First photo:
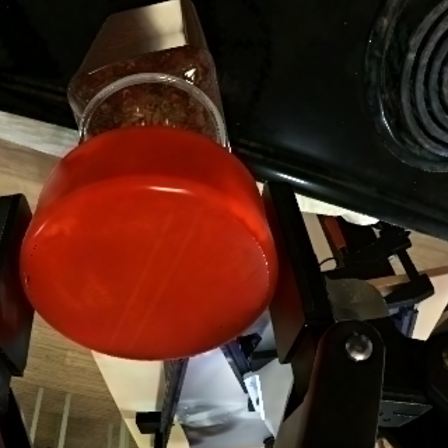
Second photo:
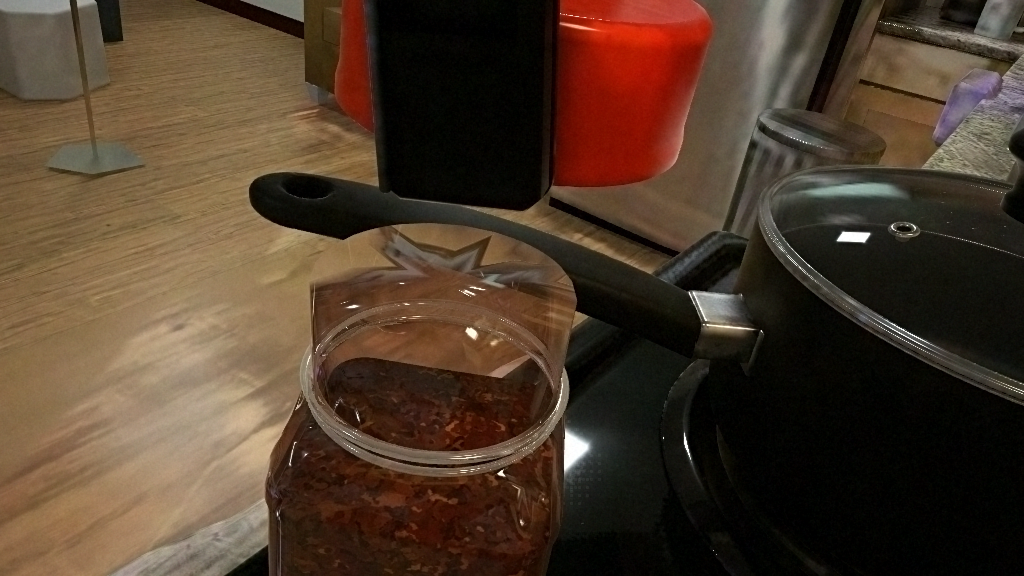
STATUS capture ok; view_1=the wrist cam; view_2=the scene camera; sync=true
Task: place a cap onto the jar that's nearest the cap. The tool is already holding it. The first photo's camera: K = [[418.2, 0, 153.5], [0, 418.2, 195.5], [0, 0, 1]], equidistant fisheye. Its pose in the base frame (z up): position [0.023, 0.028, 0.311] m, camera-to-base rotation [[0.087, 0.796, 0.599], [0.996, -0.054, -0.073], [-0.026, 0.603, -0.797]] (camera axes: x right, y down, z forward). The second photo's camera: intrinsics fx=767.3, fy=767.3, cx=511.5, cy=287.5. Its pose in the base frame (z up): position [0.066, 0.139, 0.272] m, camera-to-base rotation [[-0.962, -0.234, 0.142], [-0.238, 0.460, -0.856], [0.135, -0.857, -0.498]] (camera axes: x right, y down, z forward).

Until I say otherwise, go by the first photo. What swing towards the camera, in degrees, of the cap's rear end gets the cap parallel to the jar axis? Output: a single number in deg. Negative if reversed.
-2
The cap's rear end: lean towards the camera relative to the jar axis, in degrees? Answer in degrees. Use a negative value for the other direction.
2
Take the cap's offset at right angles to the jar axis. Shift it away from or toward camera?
Away
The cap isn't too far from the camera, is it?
No, it isn't.
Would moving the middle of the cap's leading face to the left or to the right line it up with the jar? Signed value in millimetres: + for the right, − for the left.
-1
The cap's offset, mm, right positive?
1 mm
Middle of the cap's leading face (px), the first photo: [149, 227]
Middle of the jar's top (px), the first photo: [149, 175]
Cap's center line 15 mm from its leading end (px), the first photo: [147, 270]
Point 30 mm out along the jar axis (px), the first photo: [145, 238]
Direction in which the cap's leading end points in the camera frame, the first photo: [0.02, -0.57, 0.82]
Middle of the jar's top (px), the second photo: [446, 280]
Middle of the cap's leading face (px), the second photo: [509, 114]
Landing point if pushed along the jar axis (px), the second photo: [484, 295]
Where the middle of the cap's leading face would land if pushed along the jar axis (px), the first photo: [153, 154]
